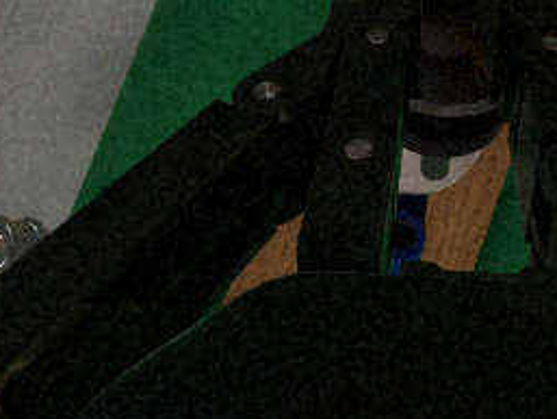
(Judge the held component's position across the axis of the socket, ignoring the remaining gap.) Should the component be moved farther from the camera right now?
No
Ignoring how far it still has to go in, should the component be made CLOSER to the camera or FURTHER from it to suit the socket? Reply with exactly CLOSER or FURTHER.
CLOSER
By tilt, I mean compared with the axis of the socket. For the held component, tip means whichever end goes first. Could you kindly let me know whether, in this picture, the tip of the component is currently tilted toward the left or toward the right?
The tip is tilted toward the right.
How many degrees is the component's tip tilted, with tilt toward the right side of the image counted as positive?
5°
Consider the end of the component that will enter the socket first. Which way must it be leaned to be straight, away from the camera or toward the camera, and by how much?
Away from the camera, 4°
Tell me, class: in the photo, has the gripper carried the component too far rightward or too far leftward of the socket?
It has carried it too far rightward.
